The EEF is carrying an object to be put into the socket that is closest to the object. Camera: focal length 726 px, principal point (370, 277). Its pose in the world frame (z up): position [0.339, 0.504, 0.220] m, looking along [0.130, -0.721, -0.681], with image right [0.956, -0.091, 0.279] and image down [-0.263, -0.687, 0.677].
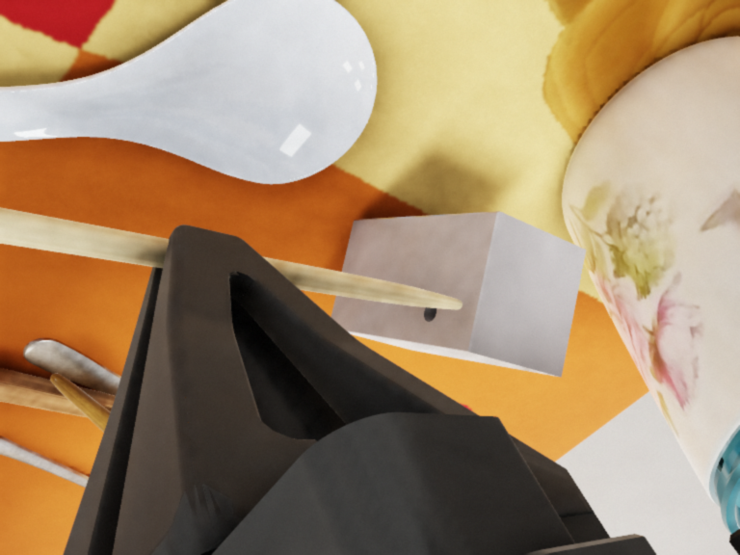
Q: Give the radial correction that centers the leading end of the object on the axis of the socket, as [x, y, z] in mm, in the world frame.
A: [-7.6, -8.7, -8.9]
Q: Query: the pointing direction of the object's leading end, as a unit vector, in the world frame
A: [0.74, -0.65, -0.18]
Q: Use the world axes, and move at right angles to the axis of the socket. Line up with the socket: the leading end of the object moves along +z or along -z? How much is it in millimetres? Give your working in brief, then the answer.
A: Move down in the image ≈ 4.4 mm, along [-0.54, -0.62, 0.57]
Move farther from the camera ≈ 13.9 mm, along [-0.37, -0.43, -0.82]
z: 4.4 × 0.57 + 13.9 × -0.82 = -8.9 mm
=> -z, 8.9 mm
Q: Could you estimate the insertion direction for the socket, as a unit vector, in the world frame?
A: [0.76, -0.66, 0.00]
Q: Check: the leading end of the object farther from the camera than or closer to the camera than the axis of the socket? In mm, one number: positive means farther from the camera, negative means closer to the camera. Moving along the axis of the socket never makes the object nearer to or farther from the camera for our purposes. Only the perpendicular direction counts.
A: -13.9
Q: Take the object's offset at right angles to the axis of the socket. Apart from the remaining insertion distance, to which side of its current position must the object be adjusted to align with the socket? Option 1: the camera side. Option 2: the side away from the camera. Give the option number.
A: 2
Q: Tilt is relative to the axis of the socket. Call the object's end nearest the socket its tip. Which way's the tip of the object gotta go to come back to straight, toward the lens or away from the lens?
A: Toward
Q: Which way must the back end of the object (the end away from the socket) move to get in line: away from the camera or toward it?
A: Away from the camera
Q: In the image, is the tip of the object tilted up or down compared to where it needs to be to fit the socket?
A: up
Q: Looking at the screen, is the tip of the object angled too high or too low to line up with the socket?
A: Too high
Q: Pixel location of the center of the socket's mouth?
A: (430, 312)
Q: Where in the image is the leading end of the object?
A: (459, 304)
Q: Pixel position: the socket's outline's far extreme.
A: (424, 310)
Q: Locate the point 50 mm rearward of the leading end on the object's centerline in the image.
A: (313, 280)
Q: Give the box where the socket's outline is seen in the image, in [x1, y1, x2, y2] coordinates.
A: [423, 303, 436, 321]
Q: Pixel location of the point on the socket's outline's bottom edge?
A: (427, 321)
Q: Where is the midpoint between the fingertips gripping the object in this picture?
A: (198, 248)
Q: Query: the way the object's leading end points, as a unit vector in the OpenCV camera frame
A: [0.71, 0.13, 0.69]
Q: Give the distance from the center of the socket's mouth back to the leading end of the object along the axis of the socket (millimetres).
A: 2.9 mm
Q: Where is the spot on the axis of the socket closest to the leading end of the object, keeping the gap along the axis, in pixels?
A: (422, 310)
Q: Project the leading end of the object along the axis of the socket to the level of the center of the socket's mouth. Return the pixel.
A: (467, 307)
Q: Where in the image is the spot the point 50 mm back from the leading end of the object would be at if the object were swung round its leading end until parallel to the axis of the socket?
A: (300, 253)
